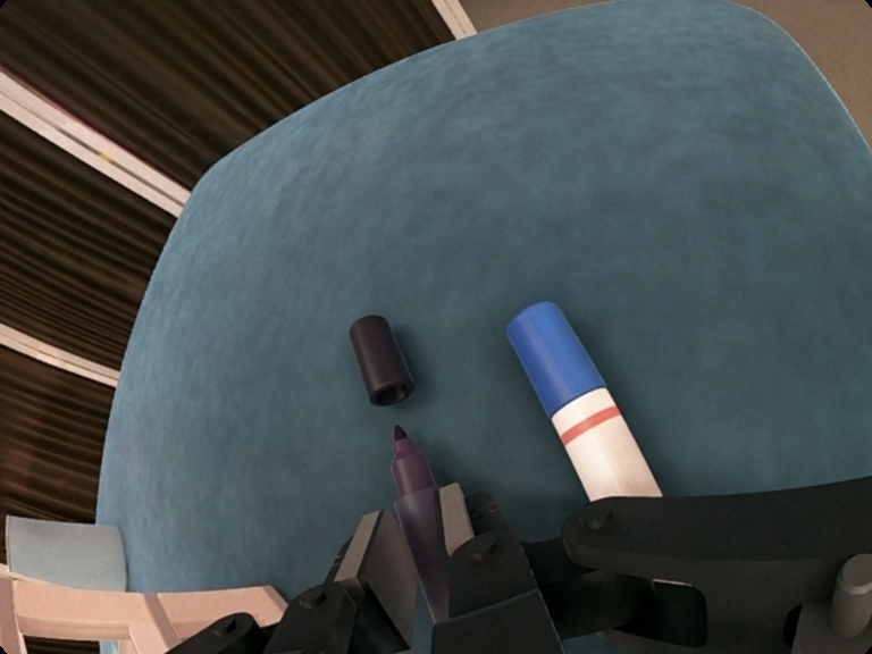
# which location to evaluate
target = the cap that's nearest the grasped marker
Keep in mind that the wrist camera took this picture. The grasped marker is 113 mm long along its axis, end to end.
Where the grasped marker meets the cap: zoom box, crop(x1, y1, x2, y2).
crop(280, 340, 460, 520)
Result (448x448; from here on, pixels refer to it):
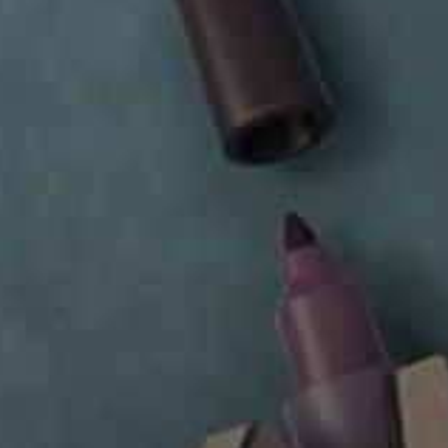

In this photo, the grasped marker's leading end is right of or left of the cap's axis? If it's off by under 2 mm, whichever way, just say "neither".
Left

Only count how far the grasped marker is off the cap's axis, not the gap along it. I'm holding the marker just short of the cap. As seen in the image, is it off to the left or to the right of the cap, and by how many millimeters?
To the left, 2.5 mm

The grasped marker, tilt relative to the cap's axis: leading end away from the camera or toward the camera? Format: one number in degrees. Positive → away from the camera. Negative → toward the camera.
+2

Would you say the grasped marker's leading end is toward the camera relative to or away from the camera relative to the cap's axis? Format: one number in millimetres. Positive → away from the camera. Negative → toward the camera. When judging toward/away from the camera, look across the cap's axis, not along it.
-3.4

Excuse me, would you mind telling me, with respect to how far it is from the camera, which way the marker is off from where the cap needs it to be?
Too near the camera
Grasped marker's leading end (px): (290, 214)
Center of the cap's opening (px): (280, 136)
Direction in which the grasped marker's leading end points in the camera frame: [-0.32, -0.74, 0.59]
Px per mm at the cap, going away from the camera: 3.0
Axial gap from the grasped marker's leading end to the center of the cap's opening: 13.4 mm
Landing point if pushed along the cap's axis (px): (260, 132)
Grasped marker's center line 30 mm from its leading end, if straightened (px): (371, 417)
